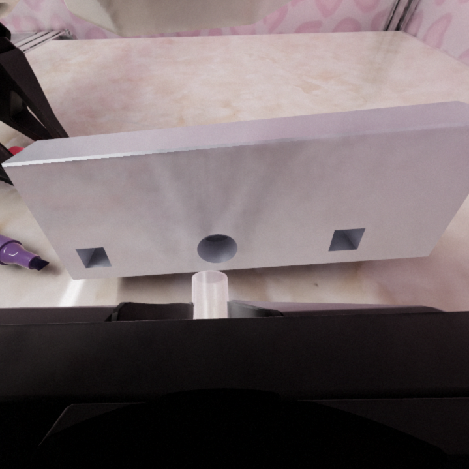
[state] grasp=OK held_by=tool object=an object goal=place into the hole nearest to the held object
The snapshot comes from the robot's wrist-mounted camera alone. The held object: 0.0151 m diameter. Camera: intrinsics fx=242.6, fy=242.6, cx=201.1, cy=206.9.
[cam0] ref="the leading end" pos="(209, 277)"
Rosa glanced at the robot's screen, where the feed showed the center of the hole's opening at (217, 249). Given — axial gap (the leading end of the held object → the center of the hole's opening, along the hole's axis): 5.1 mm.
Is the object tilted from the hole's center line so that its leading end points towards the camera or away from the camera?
towards
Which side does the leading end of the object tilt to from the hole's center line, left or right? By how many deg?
1 deg right
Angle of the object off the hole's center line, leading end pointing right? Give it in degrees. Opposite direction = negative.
1
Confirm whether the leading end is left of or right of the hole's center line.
left
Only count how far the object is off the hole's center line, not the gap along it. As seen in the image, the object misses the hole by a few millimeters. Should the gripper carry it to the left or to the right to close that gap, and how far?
To the right, 4.0 mm
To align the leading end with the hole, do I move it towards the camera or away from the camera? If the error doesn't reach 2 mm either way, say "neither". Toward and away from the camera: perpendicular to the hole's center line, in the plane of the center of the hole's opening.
towards
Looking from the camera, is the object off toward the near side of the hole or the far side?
Far side
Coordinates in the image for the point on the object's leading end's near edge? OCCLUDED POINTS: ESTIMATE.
(208, 270)
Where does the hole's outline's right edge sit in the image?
(237, 248)
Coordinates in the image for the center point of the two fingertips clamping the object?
(210, 321)
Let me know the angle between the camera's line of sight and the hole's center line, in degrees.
46
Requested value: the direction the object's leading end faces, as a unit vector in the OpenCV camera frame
[-0.01, -0.78, 0.62]
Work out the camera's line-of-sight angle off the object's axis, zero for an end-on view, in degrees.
68
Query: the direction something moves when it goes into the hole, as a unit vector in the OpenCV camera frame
[-0.01, -0.58, 0.81]
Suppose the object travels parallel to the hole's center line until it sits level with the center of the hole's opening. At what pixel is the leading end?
(209, 268)
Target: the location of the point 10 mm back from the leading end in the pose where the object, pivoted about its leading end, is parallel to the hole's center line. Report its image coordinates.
(210, 298)
